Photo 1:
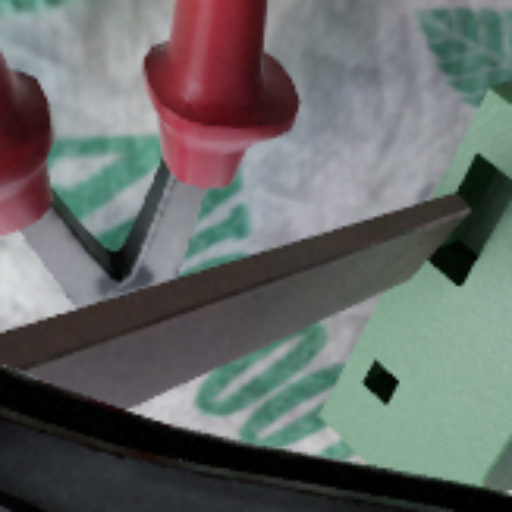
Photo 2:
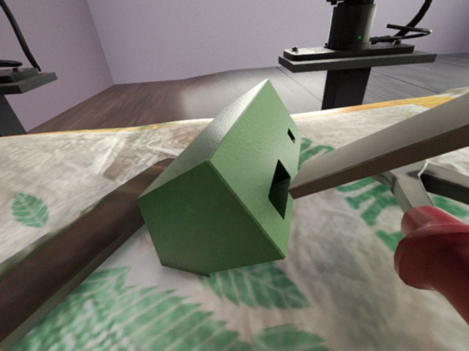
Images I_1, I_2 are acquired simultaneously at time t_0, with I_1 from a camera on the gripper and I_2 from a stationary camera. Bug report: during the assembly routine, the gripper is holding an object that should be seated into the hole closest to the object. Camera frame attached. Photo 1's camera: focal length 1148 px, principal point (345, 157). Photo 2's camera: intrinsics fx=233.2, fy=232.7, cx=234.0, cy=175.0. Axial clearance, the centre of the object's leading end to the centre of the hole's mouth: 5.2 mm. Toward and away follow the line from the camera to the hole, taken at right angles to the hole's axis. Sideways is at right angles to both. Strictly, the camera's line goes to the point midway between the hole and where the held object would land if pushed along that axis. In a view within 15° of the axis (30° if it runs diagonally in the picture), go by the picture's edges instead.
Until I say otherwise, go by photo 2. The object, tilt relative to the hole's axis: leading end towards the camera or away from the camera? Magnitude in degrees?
away, 11°
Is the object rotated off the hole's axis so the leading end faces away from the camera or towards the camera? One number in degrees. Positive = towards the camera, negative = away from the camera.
-11
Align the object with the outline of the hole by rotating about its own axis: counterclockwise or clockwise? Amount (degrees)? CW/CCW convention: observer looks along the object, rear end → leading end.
counterclockwise, 9°
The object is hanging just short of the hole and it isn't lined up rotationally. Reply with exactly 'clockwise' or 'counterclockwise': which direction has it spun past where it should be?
clockwise
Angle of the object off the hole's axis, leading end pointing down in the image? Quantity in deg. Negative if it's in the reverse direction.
0
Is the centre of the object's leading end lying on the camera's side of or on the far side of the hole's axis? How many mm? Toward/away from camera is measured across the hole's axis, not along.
far side, 5.7 mm
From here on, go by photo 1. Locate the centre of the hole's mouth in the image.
(468, 222)
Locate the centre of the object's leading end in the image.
(432, 237)
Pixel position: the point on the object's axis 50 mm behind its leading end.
(299, 289)
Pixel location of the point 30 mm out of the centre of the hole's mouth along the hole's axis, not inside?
(375, 261)
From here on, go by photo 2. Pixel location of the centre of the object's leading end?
(297, 180)
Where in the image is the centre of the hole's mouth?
(280, 186)
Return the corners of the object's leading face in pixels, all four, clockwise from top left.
(302, 163), (308, 172), (292, 199), (285, 189)
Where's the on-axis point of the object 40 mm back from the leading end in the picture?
(419, 134)
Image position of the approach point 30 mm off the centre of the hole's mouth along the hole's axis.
(364, 154)
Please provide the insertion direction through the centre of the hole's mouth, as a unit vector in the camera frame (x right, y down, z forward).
[-0.77, 0.36, 0.53]
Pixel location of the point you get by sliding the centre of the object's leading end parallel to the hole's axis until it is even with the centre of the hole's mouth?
(286, 184)
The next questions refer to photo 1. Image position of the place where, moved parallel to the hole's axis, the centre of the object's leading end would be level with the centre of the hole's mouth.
(447, 230)
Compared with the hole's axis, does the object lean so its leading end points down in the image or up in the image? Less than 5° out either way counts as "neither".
neither
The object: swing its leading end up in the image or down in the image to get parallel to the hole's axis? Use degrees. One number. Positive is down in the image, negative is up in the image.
-1
